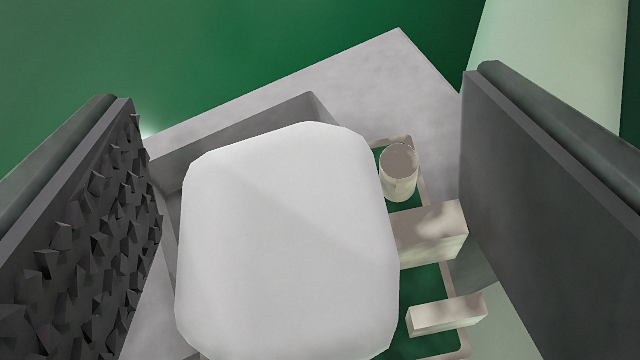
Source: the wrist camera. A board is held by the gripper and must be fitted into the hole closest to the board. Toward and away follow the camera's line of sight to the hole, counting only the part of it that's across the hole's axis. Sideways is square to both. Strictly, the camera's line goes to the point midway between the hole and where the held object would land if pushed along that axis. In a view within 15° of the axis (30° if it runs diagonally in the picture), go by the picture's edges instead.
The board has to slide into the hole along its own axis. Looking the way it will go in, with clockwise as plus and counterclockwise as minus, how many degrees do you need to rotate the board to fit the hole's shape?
-14°
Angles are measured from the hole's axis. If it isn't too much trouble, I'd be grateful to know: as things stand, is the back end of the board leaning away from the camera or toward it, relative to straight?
Toward
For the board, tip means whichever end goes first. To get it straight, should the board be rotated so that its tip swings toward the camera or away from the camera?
Toward the camera
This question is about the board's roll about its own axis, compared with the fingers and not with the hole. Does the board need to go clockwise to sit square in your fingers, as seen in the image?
Yes
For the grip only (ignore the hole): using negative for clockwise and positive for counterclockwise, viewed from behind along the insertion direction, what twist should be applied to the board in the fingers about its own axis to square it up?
-6°
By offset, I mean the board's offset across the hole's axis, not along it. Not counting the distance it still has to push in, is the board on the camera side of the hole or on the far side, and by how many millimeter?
On the camera side, 29 mm.
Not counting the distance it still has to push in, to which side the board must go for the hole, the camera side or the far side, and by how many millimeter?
To the far side, 29 mm.
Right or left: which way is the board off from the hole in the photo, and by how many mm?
Right, 5 mm
